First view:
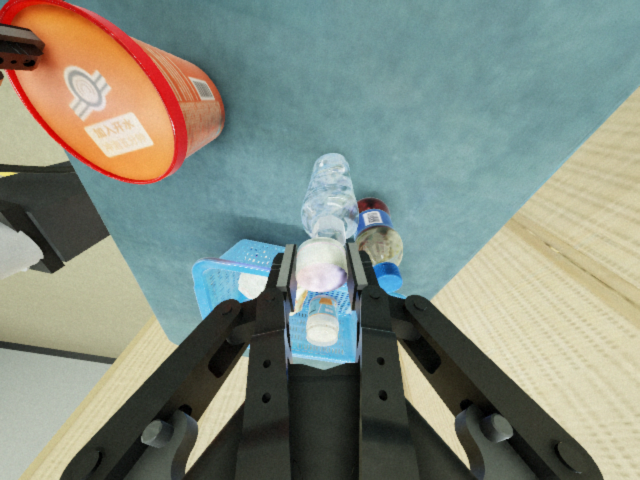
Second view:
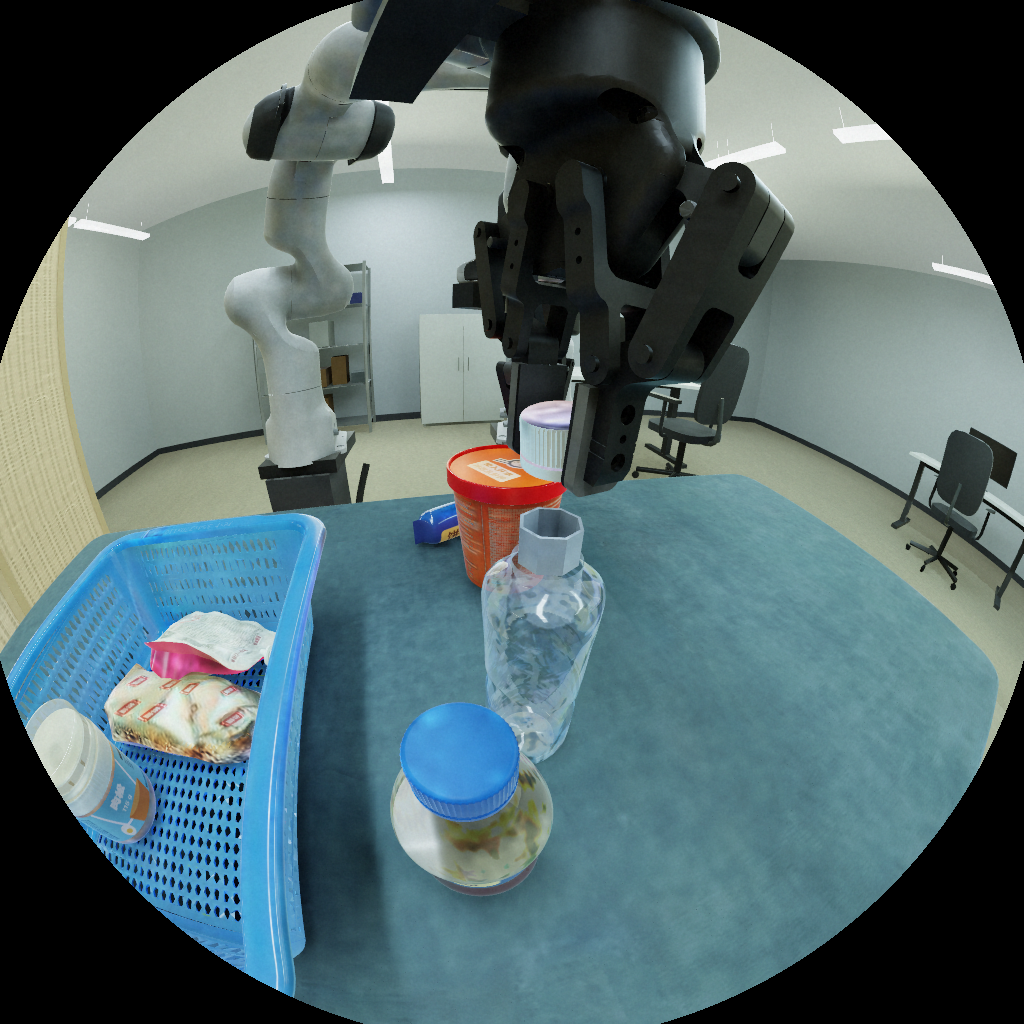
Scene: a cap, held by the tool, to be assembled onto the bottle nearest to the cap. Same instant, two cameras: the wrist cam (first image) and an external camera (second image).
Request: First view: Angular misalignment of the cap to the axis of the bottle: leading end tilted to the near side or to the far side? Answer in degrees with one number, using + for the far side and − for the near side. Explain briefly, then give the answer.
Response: Leading end at (321, 254)
20 mm back along its center line: (321, 279)
If it were straight, that would be at (319, 276)
The difference has a component of 3.0 px to the far side
At about 1.14 px/mm, that's 3.0 / 1.14 = 2.6 mm
Its back end leans asin(2.6 / 20) = 7° that way, so its leading end points to the near side
Answer: -7
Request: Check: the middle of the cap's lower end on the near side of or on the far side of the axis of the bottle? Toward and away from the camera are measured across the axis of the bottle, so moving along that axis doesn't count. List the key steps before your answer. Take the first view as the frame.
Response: The first view: leading end at (321, 254), bottle at (329, 240)
The second view: leading end at (561, 461), bottle at (551, 522)
Let g be the gap along the axis, d the offset away from the first view's camera, and s the offset to the right in the first view
s ≈ -5.2 mm
In the first view it looks 9.2 mm out along the axis: 0.6 g + 0.8 d + 0.02 s = 9.2
In the second view it looks 23.9 mm out along the axis: 0.87 g - 0.28 d - 0.4 s = 23.9
Solving: g = 23.2 mm, d = -5.8 mm
Answer: near side
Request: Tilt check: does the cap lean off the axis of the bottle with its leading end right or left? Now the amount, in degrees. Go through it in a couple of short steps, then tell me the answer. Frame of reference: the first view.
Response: Leading end at (321, 254)
20 mm back along its center line: (321, 279)
If it were straight, that would be at (319, 276)
The difference has a component of 2.7 px right
At about 1.69 px/mm, that's 2.7 / 1.69 = 1.6 mm
Its back end leans asin(1.6 / 20) = 5° that way, so its leading end points left
Answer: left, 5°
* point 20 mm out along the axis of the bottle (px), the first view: (328, 257)
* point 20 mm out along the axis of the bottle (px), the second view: (555, 475)
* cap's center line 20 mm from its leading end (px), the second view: (562, 413)
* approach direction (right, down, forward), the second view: [-0.03, 0.88, 0.47]
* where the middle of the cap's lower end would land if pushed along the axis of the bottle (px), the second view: (556, 513)
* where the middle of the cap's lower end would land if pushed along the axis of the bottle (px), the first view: (322, 234)
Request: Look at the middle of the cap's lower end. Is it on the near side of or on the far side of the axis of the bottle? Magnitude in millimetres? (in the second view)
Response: far side, 7.6 mm
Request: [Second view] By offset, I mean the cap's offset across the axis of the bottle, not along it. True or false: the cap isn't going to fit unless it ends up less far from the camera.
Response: True
